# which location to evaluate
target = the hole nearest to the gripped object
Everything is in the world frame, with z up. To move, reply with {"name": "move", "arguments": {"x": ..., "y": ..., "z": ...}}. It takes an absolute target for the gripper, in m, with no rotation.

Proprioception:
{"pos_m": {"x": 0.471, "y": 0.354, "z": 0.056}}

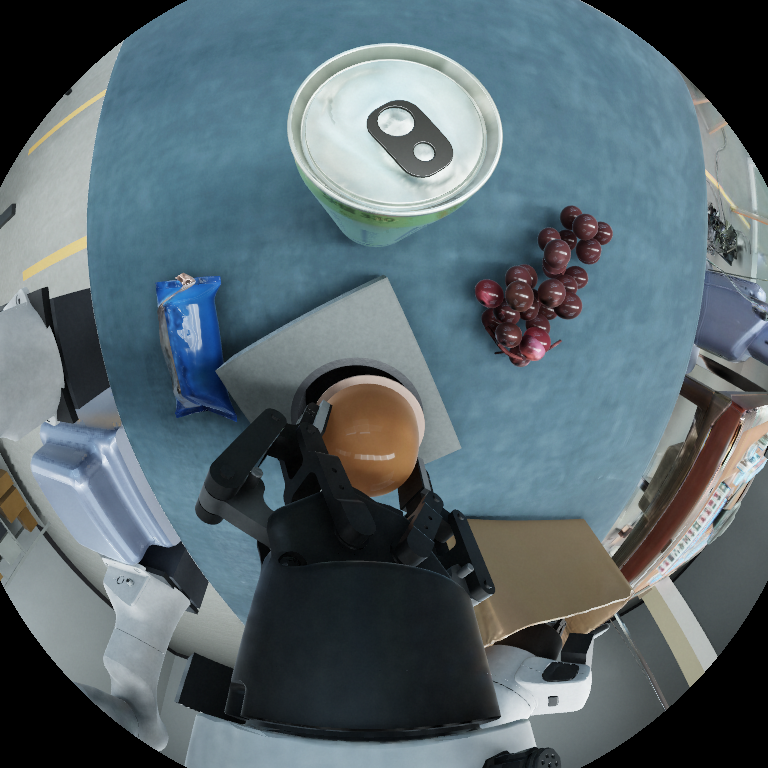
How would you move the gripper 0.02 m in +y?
{"name": "move", "arguments": {"x": 0.471, "y": 0.374, "z": 0.056}}

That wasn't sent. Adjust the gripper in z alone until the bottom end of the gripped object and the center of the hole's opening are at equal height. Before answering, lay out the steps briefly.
Now at {"x": 0.471, "y": 0.354, "z": 0.056}
Move by {"x": 0.000, "y": 0.000, "z": -0.004}
x: 0.471 + 0.000 = 0.471
y: 0.354 + 0.000 = 0.354
z: 0.056 - 0.004 = 0.052
Answer: {"name": "move", "arguments": {"x": 0.471, "y": 0.354, "z": 0.052}}
